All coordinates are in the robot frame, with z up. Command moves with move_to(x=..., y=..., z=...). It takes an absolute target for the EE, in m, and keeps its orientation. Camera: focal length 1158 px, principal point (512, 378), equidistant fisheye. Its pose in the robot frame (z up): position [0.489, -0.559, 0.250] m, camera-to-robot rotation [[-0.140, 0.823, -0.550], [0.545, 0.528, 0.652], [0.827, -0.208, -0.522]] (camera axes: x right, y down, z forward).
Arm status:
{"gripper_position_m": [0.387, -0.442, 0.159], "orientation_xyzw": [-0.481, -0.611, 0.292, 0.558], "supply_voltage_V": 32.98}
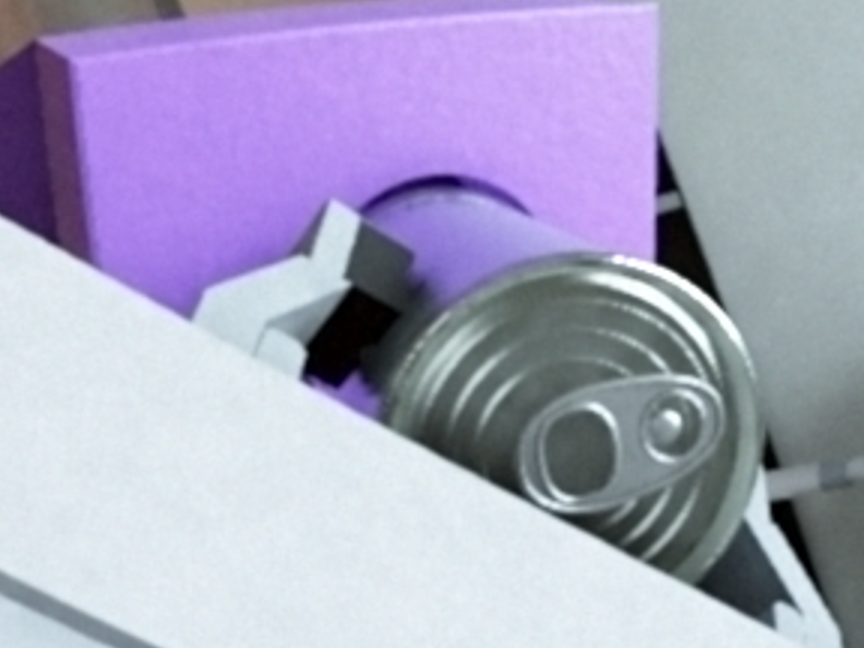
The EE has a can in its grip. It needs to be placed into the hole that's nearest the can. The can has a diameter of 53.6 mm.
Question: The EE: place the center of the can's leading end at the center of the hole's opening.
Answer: move_to(x=0.381, y=-0.439, z=0.154)
